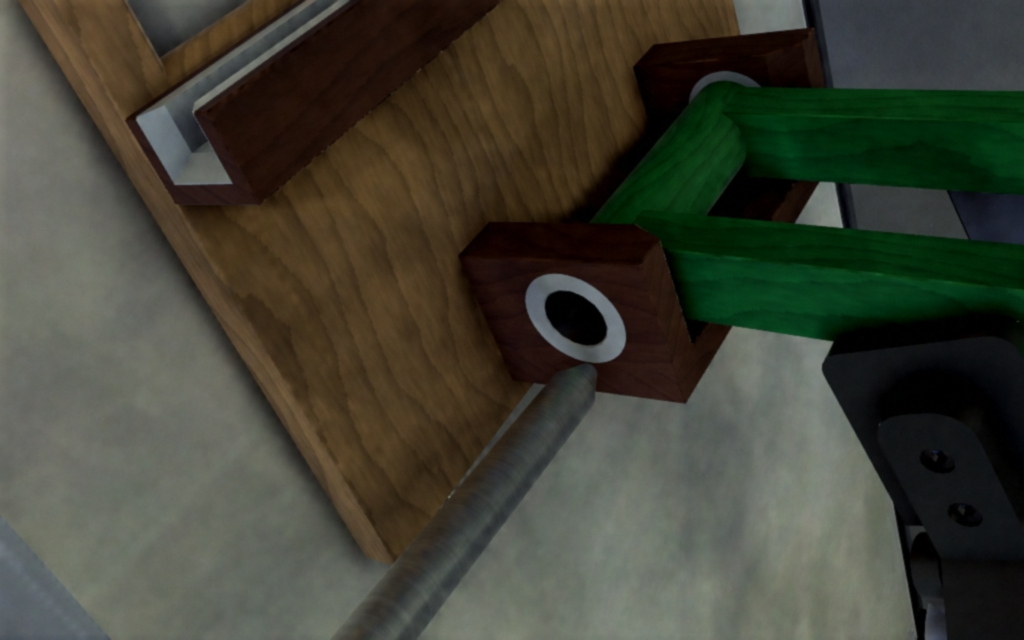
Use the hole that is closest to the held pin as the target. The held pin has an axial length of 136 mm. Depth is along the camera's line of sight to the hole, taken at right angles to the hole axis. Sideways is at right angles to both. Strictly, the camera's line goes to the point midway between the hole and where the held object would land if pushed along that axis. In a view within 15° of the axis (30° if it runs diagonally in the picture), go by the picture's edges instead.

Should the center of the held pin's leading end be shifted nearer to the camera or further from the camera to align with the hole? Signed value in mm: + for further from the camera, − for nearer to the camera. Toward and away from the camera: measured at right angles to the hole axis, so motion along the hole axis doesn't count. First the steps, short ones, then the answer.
Leading end at (588,371), hole at (575,318)
Gap along the axis ≈ 3.2 mm
Pushed straight in, it lands at (596,360)
Its miss has a component of 21.0 px further from the camera
Scale that way ≈ 3.26 px/mm
Offset = 21.0 / 3.26 = 6.4 mm
=> -6.4

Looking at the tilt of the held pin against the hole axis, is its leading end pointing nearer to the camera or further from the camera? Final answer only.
further

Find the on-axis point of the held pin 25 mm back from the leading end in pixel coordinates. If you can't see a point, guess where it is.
(531,442)

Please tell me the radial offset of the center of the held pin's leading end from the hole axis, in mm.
10.1
